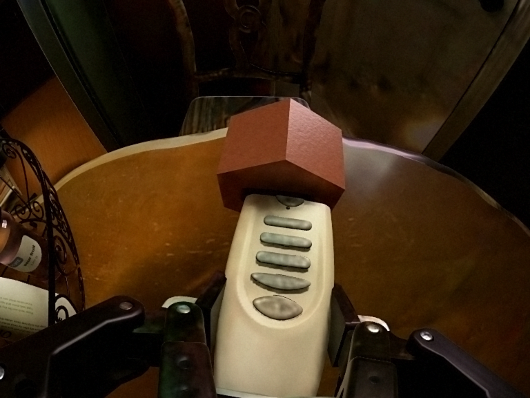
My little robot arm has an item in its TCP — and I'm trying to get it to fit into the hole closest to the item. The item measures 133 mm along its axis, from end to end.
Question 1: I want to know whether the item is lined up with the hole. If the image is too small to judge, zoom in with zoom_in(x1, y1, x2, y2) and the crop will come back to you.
zoom_in(160, 98, 460, 398)
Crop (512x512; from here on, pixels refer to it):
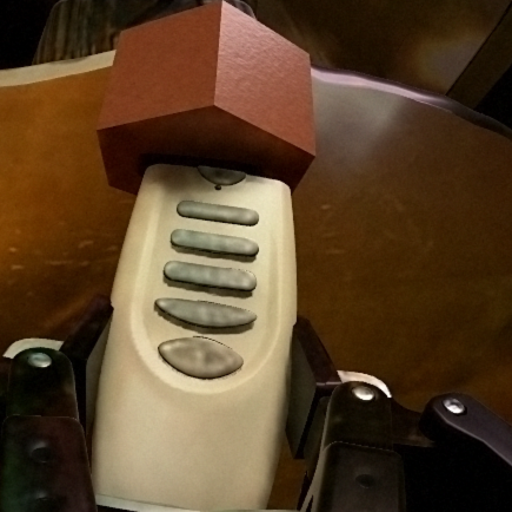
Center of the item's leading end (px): (216, 187)
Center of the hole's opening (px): (201, 173)
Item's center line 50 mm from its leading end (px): (201, 326)
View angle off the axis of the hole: 63.0 degrees
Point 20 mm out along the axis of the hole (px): (196, 224)
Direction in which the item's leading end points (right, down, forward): [0.13, -0.74, 0.66]
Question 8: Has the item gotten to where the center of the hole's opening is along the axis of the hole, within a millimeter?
No
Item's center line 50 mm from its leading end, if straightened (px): (202, 337)
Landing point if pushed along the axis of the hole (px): (218, 160)
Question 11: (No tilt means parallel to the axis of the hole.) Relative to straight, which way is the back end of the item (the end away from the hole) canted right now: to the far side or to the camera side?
Camera side
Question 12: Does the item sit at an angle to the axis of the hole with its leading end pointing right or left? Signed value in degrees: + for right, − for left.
+1.1
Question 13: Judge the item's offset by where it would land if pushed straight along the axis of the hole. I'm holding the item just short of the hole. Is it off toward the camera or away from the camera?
It's off toward the camera.
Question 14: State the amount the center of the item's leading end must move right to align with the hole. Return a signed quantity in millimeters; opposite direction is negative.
-6
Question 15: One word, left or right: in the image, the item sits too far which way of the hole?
right
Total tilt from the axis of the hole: 14.6 degrees
